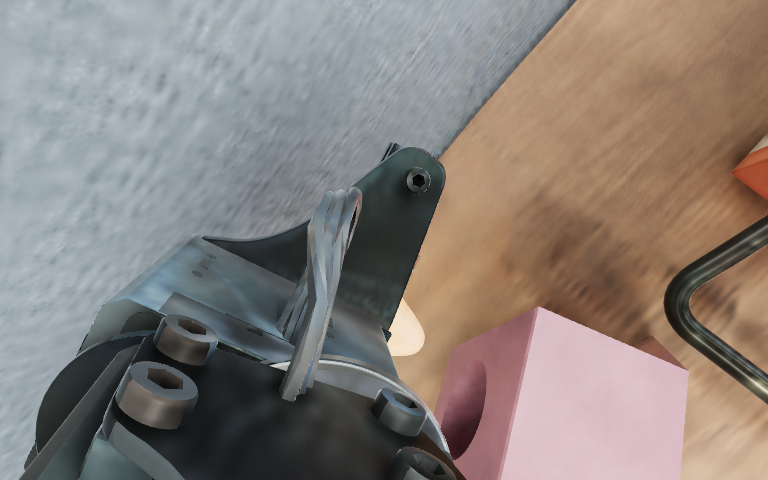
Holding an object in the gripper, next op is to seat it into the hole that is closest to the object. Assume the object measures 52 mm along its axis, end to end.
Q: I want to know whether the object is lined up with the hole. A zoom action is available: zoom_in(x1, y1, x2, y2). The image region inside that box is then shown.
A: zoom_in(360, 160, 680, 480)
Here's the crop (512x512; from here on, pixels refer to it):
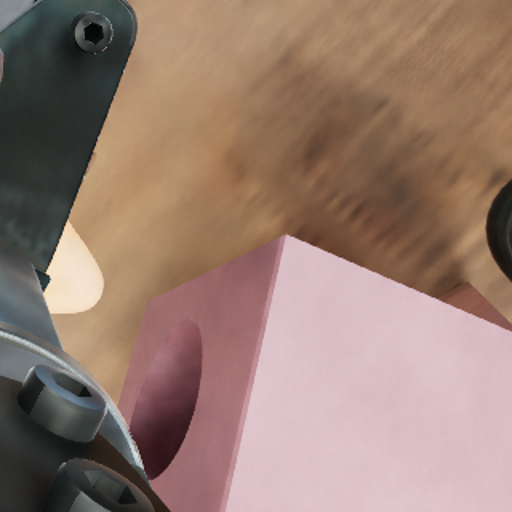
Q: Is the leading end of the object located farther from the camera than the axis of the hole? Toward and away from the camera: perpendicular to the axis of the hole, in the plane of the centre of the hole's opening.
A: No
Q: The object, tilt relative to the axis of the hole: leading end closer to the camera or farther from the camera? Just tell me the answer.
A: Closer
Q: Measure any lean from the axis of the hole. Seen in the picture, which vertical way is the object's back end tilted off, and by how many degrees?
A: Up, 6°
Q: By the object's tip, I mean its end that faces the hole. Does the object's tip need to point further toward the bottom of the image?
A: No
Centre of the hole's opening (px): (164, 400)
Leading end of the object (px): (100, 297)
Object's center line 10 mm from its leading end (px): (55, 273)
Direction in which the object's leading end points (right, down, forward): [0.88, 0.46, -0.08]
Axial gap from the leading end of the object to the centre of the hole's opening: 24.0 mm
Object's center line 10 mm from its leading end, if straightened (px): (54, 278)
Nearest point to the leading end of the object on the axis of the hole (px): (61, 358)
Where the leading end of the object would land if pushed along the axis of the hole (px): (208, 342)
